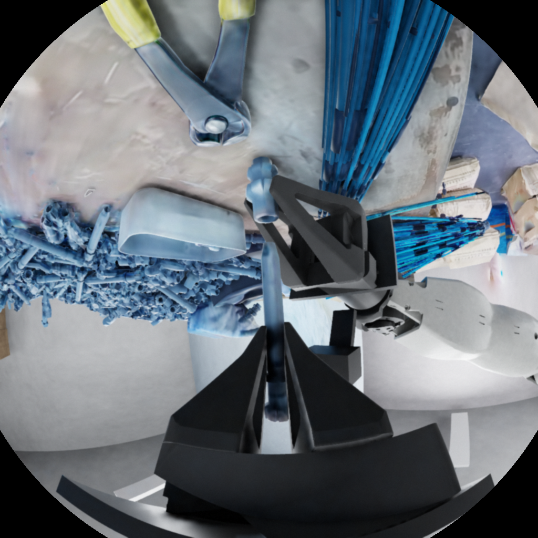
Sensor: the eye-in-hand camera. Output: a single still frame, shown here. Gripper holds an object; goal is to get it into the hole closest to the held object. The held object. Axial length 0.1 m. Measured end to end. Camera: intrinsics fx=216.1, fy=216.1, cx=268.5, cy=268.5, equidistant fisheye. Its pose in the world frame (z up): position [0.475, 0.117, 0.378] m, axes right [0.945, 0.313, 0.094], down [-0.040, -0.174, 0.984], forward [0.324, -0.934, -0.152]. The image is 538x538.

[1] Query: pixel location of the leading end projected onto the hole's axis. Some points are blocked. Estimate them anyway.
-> (269,243)
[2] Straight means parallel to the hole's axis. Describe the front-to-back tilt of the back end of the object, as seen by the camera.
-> Leaning toward the camera
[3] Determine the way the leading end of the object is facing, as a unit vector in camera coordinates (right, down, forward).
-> [-0.07, -0.97, 0.21]
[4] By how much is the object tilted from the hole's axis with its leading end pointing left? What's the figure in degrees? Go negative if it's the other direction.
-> -1
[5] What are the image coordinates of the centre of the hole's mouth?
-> (266,219)
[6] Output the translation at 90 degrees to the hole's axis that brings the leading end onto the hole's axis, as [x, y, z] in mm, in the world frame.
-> [0.2, -0.4, 0.0]
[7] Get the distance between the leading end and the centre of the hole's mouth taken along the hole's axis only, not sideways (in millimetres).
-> 15.5 mm
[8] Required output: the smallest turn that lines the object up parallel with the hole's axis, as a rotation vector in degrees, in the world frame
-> [3, 3, 0]
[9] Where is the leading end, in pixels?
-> (268,243)
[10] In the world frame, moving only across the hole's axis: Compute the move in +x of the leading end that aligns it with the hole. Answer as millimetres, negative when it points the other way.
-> 0.2
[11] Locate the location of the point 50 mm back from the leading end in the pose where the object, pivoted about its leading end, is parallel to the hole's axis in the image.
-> (277,332)
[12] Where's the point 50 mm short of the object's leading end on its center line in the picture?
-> (275,332)
